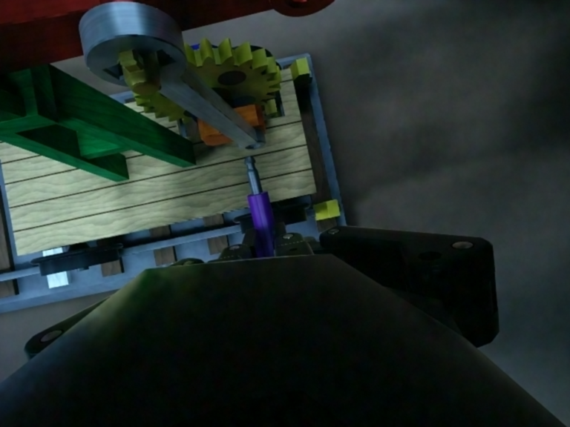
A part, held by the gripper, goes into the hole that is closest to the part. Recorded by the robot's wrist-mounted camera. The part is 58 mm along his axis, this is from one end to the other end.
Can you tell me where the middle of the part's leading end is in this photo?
[248, 156]

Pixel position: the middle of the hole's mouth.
[252, 146]

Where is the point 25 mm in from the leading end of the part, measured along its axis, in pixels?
[259, 202]

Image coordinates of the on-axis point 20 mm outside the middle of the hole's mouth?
[260, 183]

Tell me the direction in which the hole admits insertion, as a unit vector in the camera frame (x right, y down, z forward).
[-0.21, -0.98, 0.02]

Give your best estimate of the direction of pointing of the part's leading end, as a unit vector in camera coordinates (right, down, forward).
[-0.22, -0.96, -0.19]

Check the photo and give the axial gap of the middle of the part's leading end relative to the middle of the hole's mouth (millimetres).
5.6

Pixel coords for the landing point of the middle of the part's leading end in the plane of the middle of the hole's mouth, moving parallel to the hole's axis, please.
[246, 146]

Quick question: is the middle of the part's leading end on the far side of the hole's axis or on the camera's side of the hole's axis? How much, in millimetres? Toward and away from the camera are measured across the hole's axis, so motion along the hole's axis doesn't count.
2.8 mm to the camera's side

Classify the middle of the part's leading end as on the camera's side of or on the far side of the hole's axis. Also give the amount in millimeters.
2.8 mm to the camera's side

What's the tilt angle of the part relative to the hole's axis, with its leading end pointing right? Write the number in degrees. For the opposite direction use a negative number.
-1

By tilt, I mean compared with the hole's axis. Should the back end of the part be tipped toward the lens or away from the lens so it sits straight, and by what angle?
Toward the lens, 12°
